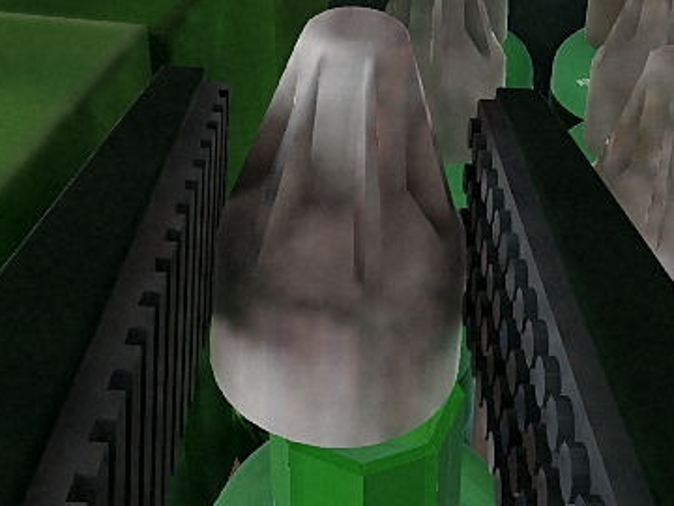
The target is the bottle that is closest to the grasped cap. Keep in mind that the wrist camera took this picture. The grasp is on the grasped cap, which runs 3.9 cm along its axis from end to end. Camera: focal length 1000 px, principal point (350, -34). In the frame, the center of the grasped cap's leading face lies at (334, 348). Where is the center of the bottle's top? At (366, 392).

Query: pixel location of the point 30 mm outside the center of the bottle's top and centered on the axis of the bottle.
(366, 159)
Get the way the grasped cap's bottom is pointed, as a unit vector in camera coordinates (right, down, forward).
[-0.06, 0.93, 0.37]
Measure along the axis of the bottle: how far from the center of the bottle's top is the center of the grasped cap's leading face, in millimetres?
5 mm
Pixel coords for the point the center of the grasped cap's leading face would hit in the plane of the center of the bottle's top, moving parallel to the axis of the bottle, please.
(335, 380)
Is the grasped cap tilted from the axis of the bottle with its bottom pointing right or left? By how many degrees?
left, 4°
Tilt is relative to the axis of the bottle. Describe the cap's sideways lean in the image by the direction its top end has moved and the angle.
Right, 4°
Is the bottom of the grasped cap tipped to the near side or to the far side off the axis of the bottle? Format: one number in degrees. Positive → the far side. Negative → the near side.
-1
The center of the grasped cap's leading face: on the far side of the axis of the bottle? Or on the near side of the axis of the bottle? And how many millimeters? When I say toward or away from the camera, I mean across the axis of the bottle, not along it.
far side, 2 mm
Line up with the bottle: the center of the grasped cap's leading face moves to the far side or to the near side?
near side
